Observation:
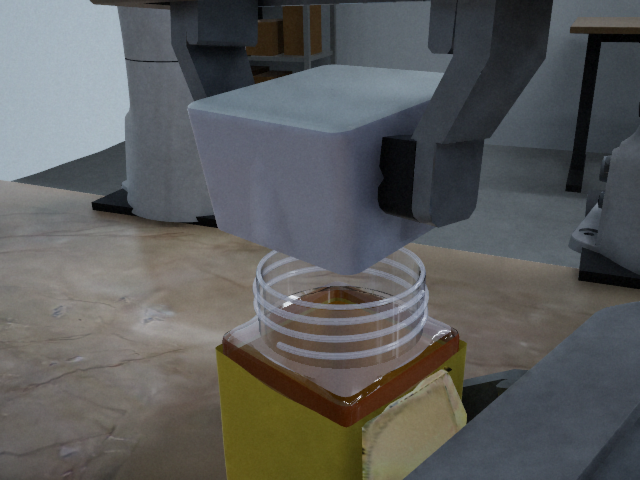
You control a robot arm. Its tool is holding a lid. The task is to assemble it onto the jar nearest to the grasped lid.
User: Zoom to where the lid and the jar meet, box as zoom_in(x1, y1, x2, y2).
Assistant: zoom_in(110, 10, 500, 400)
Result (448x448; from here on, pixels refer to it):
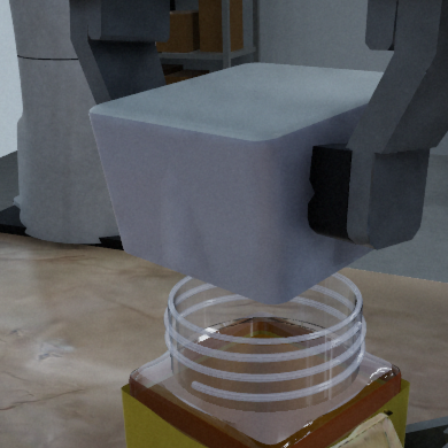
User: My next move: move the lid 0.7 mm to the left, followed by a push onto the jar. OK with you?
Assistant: No. Tilt the lid's back end 4° to the right and 3° further from the camera, pivoting on its leading end. Then make that move, and push it straight on.
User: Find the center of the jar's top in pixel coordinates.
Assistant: (264, 294)
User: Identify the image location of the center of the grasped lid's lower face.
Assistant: (267, 236)
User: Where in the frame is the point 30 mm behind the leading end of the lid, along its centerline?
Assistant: (257, 112)
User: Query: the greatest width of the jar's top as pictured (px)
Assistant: 195 px
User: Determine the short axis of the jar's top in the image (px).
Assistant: 82 px
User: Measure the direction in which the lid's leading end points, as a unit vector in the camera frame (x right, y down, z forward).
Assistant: [0.09, 0.90, 0.42]
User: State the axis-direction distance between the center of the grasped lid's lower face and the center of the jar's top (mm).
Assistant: 15.2 mm
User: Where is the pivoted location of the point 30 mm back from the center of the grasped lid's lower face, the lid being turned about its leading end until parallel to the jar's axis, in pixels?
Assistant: (266, 110)
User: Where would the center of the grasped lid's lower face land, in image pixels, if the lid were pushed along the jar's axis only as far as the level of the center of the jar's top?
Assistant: (267, 294)
